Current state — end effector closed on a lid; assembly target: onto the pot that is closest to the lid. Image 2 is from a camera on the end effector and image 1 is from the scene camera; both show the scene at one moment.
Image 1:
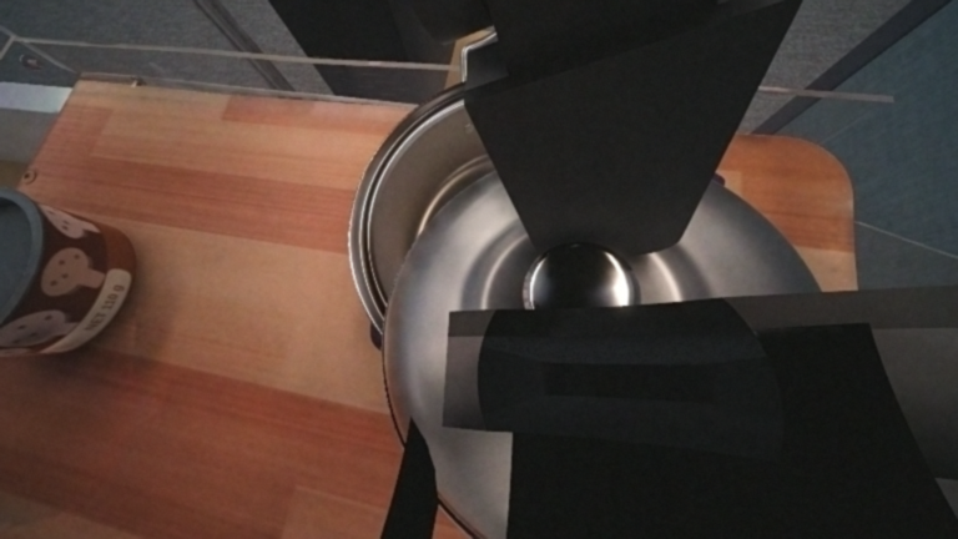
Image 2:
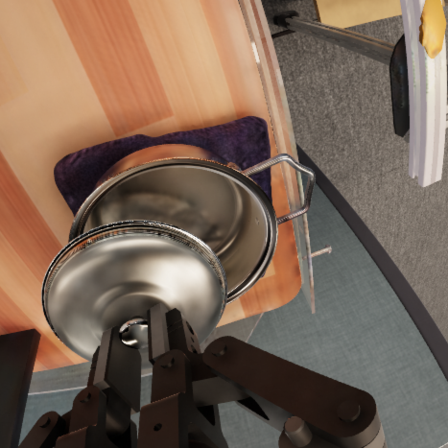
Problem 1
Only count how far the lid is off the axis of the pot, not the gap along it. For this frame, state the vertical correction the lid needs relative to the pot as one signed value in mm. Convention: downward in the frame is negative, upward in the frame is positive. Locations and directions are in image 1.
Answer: +28.8 mm

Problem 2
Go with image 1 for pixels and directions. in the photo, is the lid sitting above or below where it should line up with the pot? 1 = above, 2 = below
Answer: 2

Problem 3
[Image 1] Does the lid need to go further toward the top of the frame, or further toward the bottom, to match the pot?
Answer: Further toward the top

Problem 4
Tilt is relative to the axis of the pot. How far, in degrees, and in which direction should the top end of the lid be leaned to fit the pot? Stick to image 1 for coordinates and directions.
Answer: 8° to the right

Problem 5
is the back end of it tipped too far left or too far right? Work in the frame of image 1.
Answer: left

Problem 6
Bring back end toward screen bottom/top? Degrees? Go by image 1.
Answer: Toward screen bottom, 7°

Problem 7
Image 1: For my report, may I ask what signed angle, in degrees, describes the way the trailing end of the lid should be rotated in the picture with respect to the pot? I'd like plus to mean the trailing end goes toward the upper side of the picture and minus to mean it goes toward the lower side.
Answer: -7°

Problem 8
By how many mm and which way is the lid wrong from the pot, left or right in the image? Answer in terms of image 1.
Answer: 10.0 mm right

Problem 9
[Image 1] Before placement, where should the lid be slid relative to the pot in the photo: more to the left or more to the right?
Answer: It should be slid more to the left.

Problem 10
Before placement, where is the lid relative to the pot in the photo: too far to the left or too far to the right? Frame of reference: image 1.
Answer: It's too far to the right.
